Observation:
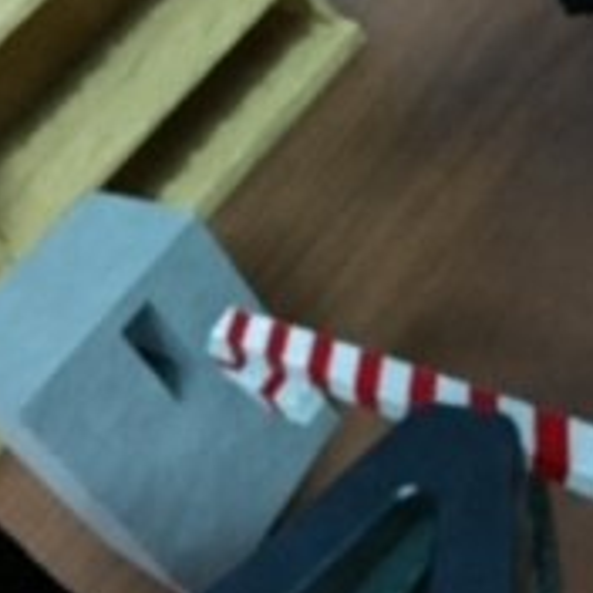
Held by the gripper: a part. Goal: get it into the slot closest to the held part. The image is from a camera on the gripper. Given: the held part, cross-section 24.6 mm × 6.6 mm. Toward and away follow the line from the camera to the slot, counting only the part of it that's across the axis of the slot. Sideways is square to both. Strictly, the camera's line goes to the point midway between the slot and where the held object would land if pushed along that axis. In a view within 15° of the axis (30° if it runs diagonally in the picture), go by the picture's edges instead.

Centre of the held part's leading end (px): (226, 349)
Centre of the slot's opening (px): (164, 353)
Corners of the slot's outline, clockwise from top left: (148, 299), (206, 373), (181, 406), (119, 331)
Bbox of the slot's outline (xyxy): [119, 299, 206, 406]
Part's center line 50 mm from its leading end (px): (415, 422)
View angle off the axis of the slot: 39°
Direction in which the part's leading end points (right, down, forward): [-0.71, -0.02, 0.70]
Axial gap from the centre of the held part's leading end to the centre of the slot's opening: 3.30 cm
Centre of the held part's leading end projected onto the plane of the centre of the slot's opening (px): (135, 316)
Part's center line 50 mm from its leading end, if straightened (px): (419, 418)
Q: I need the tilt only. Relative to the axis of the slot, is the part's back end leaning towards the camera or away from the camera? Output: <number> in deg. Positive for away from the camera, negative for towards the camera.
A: -1
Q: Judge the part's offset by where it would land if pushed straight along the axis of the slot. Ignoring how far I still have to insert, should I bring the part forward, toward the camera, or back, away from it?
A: I should bring it back.
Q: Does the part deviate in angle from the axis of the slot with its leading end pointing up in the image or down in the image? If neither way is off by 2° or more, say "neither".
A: neither
